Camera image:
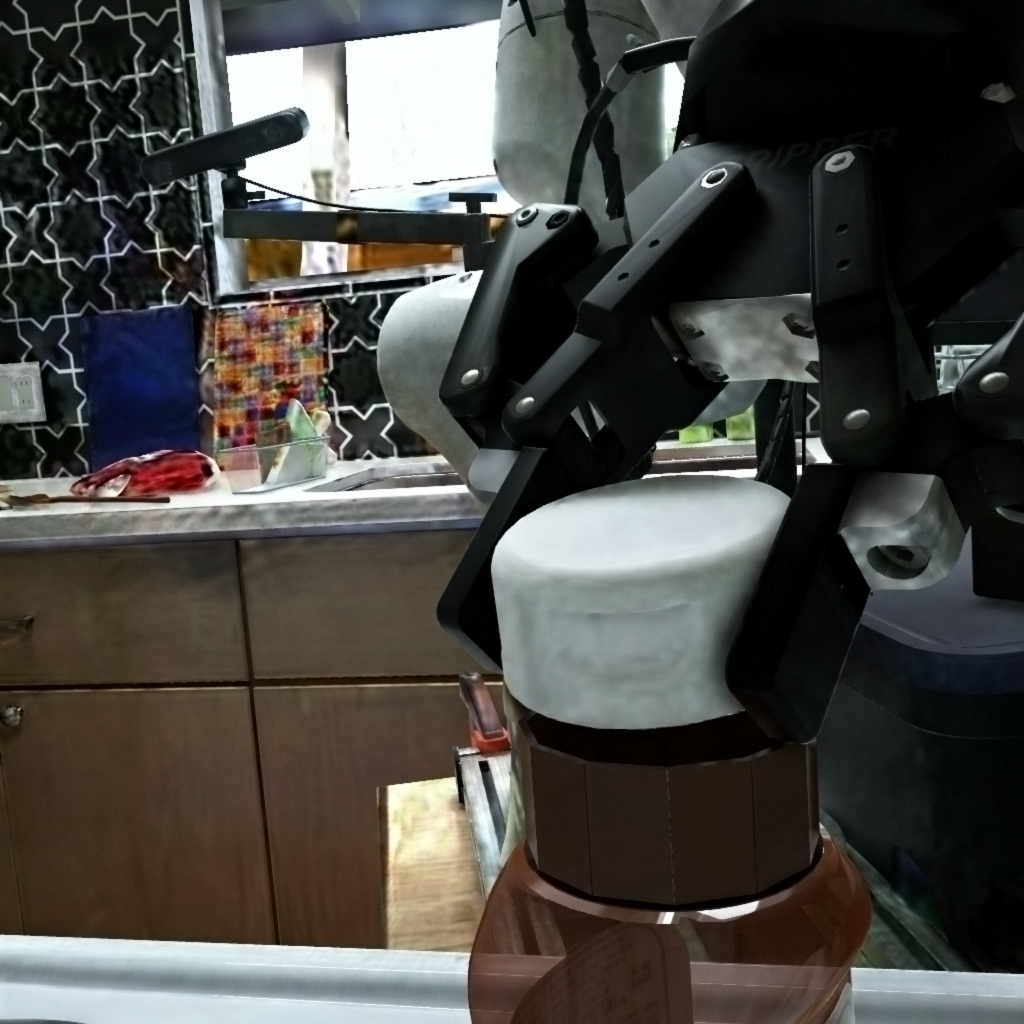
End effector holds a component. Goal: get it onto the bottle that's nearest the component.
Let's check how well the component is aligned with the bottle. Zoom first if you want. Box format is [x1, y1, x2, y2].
[340, 410, 920, 990]
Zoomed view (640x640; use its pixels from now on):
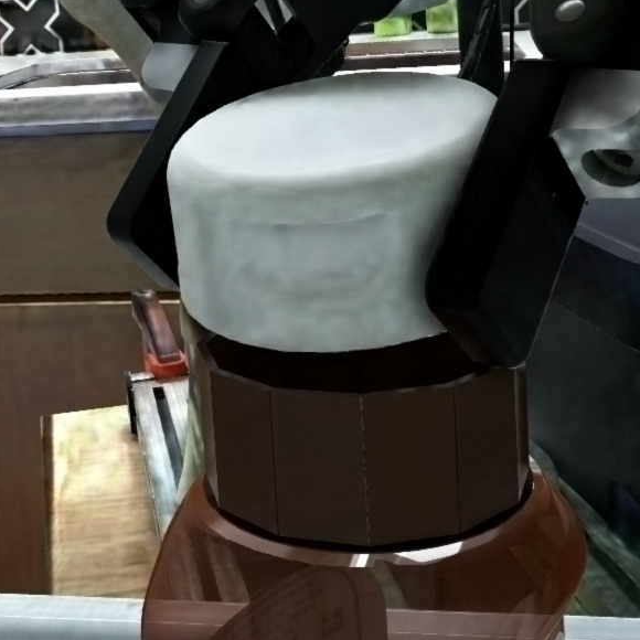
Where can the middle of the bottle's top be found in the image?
[357, 338]
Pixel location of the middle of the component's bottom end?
[355, 265]
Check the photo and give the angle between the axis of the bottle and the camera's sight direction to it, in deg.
72.2°
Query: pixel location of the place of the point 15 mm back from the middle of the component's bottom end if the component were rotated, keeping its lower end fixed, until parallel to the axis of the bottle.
[350, 168]
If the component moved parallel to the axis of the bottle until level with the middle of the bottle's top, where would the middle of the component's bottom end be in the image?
[359, 321]
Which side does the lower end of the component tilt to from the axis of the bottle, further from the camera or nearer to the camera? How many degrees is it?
further, 10.6°
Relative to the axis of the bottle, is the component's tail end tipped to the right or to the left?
left
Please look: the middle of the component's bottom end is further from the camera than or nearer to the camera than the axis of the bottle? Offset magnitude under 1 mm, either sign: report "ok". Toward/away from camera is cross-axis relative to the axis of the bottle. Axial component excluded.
further
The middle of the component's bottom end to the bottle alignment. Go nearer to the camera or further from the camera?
nearer
